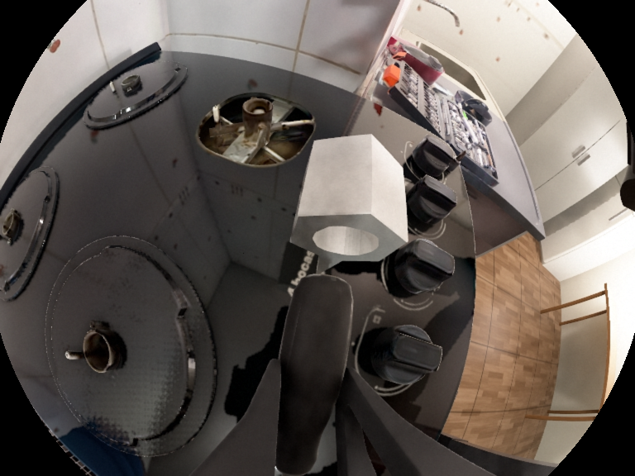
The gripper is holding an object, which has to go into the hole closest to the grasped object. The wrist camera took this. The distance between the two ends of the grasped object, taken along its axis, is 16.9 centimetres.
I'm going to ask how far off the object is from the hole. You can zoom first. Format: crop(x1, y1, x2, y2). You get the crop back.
crop(120, 96, 500, 476)
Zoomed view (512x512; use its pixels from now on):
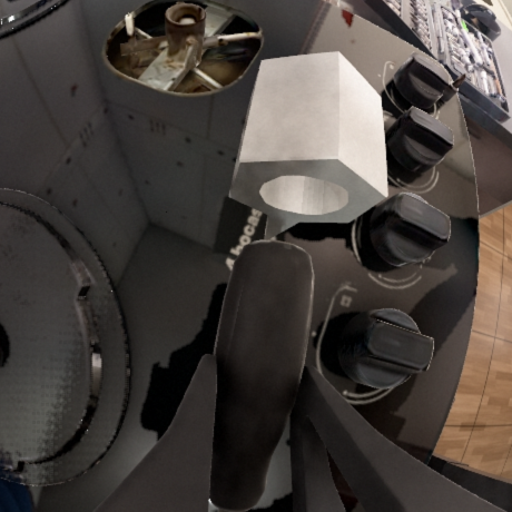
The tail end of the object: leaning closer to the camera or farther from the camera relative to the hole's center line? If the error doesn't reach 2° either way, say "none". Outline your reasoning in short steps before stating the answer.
If it were straight, the object would be seen about 75° from end-on
It's seen about 80° from end-on
Its tail end leans 80 - 75 = 5° farther from the camera, so its leading end points closer to the camera
Final answer: Farther
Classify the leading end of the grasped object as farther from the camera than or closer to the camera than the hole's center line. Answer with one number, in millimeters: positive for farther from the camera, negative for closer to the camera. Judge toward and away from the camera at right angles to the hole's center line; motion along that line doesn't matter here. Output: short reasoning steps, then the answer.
Leading end at (278, 244), hole at (303, 197)
Gap along the axis ≈ 16.3 mm
Pushed straight in, it lands at (284, 195)
Its miss has a component of 0.3 px closer to the camera
Scale that way ≈ 1.28 px/mm
Offset = 0.3 / 1.28 = 0.2 mm
Final answer: -0.2
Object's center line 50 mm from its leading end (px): (250, 403)
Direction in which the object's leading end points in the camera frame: [0.16, -0.93, 0.32]
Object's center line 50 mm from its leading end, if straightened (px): (253, 409)
